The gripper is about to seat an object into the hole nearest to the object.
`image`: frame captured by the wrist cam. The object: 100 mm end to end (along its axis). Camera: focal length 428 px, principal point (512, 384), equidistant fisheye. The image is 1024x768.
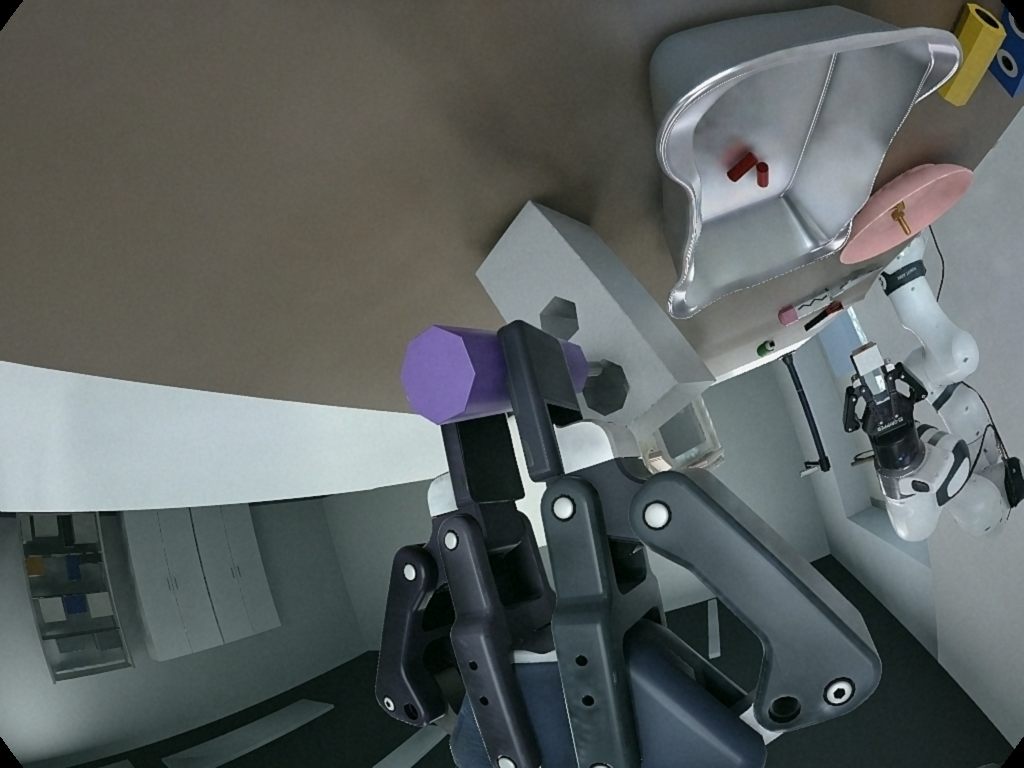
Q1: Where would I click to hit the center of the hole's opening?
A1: (604, 387)
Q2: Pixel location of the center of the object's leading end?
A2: (596, 368)
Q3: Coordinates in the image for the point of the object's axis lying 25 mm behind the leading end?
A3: (573, 369)
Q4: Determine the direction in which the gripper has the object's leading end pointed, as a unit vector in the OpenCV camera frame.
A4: [0.52, -0.05, 0.85]
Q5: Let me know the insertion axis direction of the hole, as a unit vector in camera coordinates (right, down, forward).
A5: [0.68, -0.03, 0.73]
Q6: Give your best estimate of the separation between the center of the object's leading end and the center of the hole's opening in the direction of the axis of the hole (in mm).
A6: 3.4
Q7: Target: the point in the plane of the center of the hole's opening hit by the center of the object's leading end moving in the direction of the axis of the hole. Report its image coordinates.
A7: (600, 368)
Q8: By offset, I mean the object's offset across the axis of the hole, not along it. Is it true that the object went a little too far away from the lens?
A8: Yes
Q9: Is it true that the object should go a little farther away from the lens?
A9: No
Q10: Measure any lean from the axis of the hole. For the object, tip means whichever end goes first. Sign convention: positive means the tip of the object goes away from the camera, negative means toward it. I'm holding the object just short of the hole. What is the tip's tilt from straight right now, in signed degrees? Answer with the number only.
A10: 12
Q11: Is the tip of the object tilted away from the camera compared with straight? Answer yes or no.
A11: yes
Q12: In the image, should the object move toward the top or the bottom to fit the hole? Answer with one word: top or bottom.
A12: bottom
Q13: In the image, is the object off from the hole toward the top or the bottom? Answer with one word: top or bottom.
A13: top
